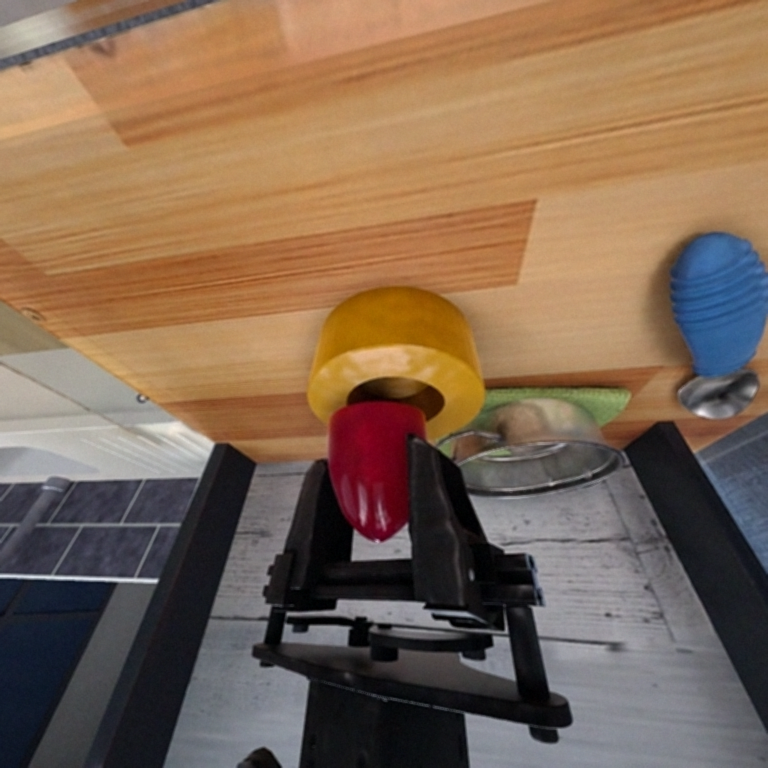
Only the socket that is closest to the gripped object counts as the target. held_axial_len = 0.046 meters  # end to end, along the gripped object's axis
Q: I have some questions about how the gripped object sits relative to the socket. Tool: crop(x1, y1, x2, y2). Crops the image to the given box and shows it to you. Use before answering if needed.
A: crop(260, 330, 540, 610)
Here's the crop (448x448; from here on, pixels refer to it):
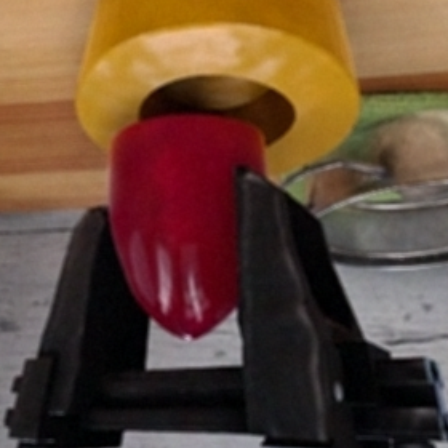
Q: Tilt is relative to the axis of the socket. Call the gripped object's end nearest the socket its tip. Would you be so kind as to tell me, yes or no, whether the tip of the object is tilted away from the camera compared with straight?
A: No
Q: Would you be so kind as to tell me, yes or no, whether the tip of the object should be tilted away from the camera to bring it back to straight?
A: Yes
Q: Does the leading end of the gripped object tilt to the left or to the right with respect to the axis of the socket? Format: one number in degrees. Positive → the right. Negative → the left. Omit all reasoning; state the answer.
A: -5
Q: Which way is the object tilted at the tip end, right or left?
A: Left
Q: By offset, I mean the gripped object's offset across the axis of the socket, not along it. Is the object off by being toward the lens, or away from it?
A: Away from the lens, 3 mm.
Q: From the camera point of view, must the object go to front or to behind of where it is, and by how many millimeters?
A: To front, 3 mm
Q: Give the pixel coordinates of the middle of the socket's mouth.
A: (216, 123)
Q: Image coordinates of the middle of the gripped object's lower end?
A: (186, 147)
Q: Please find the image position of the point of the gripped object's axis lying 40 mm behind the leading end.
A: (194, 310)
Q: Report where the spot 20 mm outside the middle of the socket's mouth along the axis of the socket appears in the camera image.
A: (215, 191)
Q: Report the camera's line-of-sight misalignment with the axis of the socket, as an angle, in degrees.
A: 58 degrees
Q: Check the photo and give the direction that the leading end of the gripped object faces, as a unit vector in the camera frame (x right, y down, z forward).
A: [-0.06, -0.87, 0.49]
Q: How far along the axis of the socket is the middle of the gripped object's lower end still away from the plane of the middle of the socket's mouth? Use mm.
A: 6 mm
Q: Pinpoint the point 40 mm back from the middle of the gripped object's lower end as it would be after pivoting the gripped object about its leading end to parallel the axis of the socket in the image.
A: (178, 307)
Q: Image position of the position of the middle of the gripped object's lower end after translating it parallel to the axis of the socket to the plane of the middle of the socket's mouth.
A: (187, 128)
